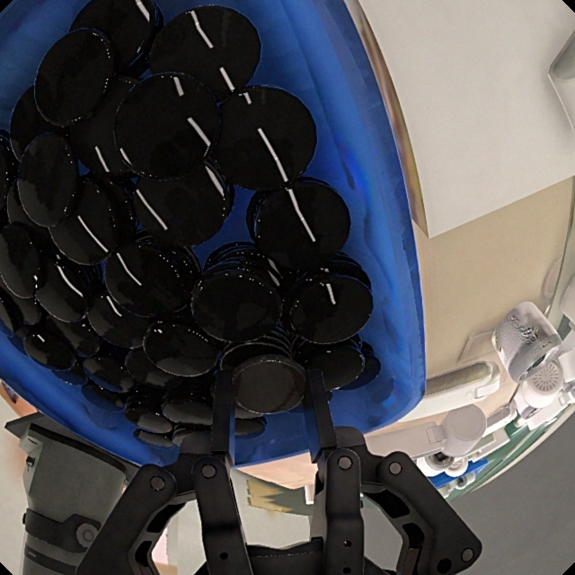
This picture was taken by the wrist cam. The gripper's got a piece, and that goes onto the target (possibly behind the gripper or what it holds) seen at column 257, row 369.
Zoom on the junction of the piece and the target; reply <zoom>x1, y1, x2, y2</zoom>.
<zoom>210, 310, 350, 450</zoom>
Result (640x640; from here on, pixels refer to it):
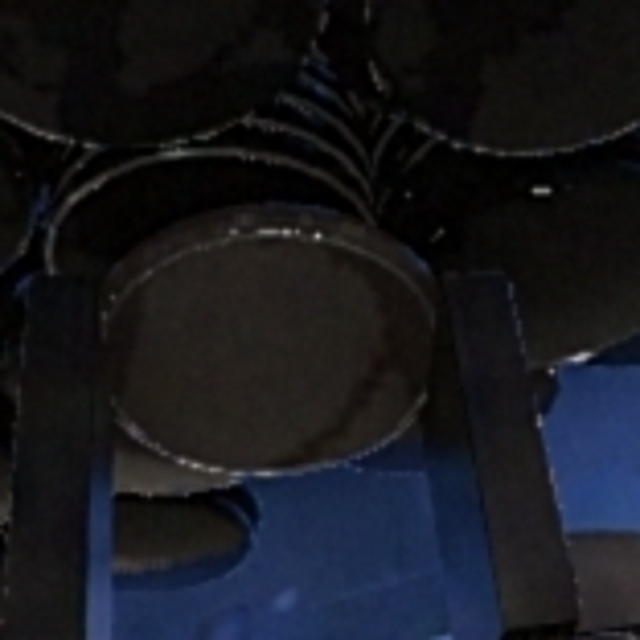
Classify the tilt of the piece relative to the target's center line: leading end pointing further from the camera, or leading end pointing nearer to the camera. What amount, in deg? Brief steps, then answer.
Leading end at [268, 341]
10 mm back along its center line: [273, 412]
If it were straight, that would be at [274, 424]
The difference has a component of 10.4 px nearer to the camera
At about 5.26 px/mm, that's 10.4 / 5.26 = 2.0 mm
Its tail end leans asin(2.0 / 10) = 12° that way, so its leading end points further from the camera
Final answer: 12° further
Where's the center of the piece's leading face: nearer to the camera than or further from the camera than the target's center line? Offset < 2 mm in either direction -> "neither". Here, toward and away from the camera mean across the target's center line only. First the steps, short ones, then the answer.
Leading end at [268, 341], target at [214, 272]
Gap along the axis ≈ 9.5 mm
Pushed straight on, it lands at [263, 268]
Its miss has a component of 2.2 px nearer to the camera
Scale that way ≈ 5.71 px/mm
Offset = 2.2 / 5.71 = 0.4 mm
Final answer: neither
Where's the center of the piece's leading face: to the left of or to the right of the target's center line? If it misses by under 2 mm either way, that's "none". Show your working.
Leading end at [268, 341], target at [214, 272]
Gap along the axis ≈ 9.5 mm
Pushed straight on, it lands at [263, 268]
Its miss has a component of 49.5 px to the right
Scale that way ≈ 9.43 px/mm
Offset = 49.5 / 9.43 = 5.2 mm
Final answer: right
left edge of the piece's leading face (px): [88, 346]
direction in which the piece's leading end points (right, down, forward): [-0.10, -0.40, 0.91]
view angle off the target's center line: 52°
